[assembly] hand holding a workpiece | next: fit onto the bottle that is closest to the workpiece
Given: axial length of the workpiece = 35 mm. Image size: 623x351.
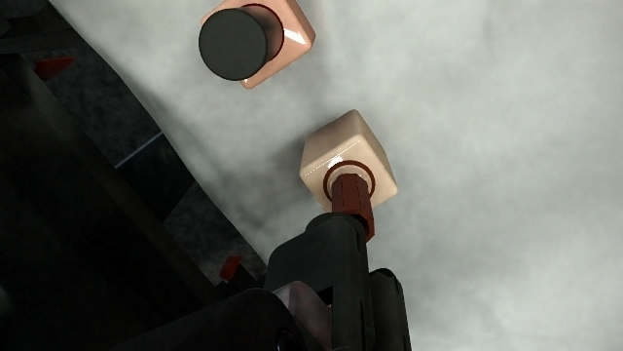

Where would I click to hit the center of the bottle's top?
[353, 228]

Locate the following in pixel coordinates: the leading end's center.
[334, 235]

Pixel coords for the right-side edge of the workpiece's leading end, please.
[365, 234]

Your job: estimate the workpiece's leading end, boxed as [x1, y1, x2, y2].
[304, 211, 365, 257]

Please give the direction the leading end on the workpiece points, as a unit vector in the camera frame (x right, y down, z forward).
[0.04, -0.56, 0.83]

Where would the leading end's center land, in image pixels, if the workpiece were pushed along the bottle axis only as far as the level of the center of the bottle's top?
[334, 228]

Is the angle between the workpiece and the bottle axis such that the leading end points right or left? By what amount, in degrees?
1° right

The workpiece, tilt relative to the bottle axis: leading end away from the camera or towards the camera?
towards
